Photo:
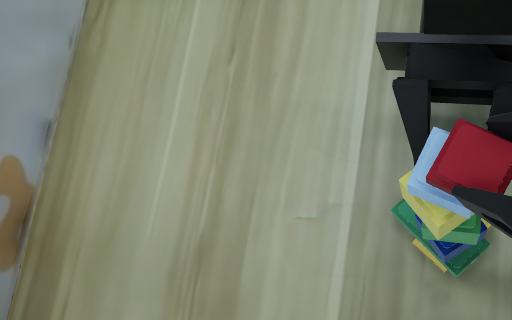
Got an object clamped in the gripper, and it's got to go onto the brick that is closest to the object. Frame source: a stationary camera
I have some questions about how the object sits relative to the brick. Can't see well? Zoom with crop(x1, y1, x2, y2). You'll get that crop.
crop(352, 110, 512, 270)
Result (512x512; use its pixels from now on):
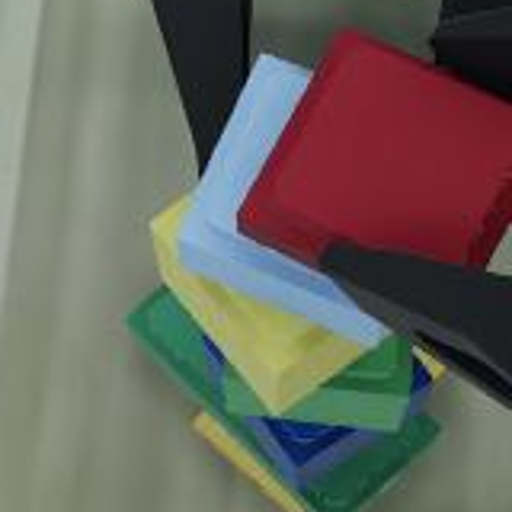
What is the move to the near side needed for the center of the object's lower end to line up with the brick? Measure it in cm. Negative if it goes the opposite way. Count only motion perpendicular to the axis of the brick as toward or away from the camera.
-0.22
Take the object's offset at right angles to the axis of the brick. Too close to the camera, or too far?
Too close.
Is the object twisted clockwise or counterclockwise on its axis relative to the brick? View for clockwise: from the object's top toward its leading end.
Clockwise
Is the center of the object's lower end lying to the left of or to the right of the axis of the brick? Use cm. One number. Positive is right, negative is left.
0.99
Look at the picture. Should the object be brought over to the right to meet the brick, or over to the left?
left
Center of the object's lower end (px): (392, 188)
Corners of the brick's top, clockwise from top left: (270, 61), (449, 126), (374, 293), (195, 220)
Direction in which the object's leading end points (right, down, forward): [0.27, 0.30, 0.92]
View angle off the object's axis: 17°
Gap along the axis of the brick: 0.42 cm
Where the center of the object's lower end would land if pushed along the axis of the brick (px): (391, 196)
